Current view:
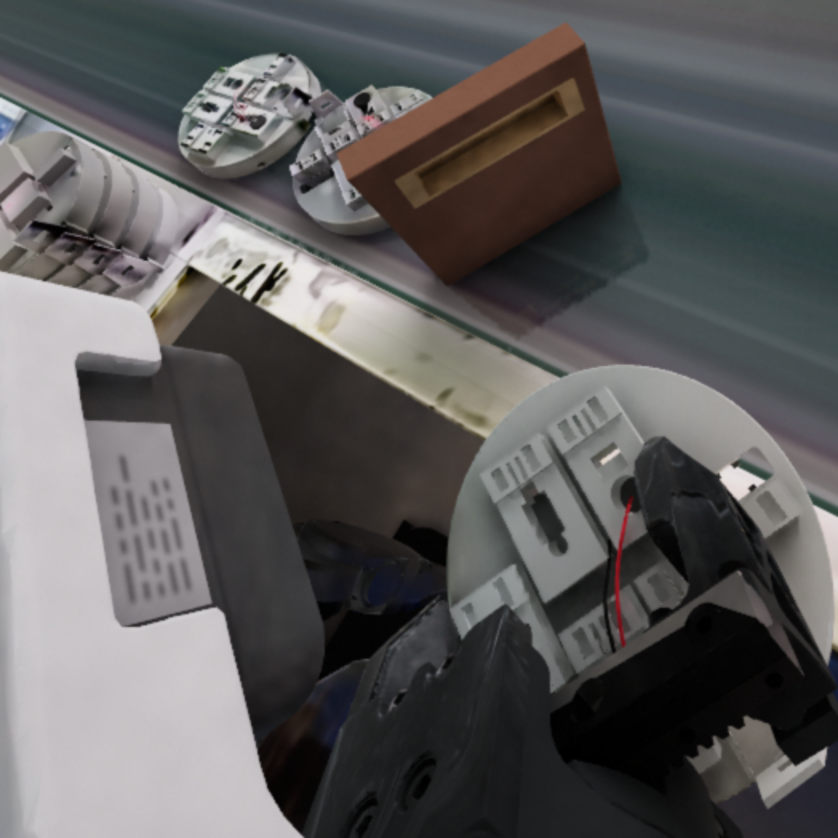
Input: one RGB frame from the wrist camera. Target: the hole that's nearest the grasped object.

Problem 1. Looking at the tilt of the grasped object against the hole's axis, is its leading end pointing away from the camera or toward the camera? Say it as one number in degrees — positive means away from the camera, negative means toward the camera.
-4
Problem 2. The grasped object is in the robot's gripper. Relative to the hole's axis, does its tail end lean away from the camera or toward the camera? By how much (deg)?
Away, 4°
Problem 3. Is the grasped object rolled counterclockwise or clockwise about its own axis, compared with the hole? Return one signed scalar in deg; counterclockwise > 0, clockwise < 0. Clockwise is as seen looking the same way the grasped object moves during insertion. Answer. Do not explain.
+6
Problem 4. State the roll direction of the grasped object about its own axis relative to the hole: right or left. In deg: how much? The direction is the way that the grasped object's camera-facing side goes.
Left, 6°
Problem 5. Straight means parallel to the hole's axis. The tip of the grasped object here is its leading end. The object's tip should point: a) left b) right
b
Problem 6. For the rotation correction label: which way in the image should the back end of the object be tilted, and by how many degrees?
Left, 3°
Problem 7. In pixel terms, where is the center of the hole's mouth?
(493, 144)
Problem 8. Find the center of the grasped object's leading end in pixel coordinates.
(534, 398)
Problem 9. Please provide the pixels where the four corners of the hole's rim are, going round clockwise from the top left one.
(412, 174), (559, 89), (568, 116), (429, 196)
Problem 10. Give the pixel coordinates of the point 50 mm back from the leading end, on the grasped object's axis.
(620, 547)
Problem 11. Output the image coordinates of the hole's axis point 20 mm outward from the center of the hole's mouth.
(511, 173)
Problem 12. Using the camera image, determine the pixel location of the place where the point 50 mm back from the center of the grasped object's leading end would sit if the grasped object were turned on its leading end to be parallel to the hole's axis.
(612, 551)
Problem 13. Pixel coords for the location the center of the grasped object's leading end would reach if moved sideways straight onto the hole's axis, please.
(623, 349)
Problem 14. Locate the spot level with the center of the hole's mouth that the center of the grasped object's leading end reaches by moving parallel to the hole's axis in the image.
(423, 176)
